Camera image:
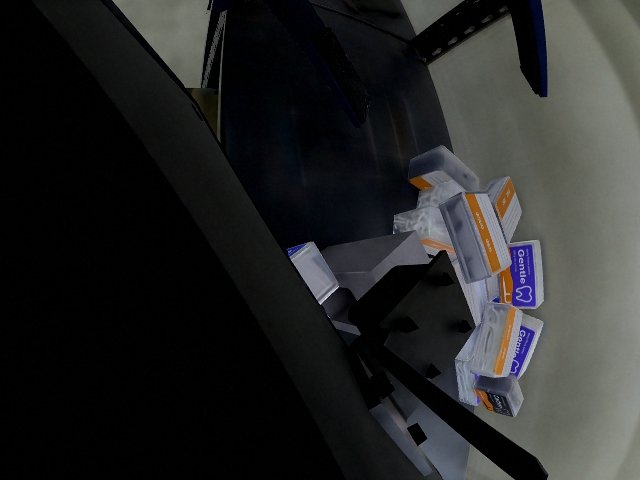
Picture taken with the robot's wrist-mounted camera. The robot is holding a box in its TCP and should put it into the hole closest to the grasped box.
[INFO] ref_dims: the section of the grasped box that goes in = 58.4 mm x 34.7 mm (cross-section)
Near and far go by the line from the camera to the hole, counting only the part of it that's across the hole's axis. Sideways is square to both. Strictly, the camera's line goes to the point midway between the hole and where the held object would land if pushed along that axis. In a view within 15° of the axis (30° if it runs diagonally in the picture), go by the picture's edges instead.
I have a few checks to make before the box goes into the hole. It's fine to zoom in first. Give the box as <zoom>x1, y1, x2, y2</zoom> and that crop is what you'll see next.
<zoom>200, 130, 430, 360</zoom>
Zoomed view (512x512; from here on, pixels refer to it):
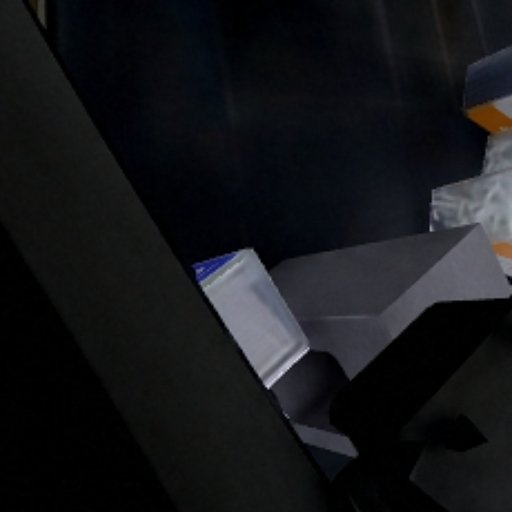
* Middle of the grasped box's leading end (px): [238, 302]
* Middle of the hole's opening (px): [308, 392]
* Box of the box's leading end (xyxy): [175, 244, 314, 346]
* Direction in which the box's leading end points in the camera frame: [0.67, -0.51, 0.54]
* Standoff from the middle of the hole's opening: 4.8 mm
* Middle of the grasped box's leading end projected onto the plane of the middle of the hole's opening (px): [249, 293]
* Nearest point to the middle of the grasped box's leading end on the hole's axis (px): [298, 401]

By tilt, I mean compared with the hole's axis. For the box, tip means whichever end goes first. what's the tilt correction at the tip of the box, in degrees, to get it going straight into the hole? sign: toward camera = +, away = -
+5°

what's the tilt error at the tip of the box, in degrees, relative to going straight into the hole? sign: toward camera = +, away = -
-5°

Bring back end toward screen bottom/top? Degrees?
Toward screen top, 3°

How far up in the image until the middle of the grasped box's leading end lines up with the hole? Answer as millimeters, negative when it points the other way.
-37.3

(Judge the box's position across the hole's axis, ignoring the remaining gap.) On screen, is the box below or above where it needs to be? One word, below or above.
above
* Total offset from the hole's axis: 39.7 mm
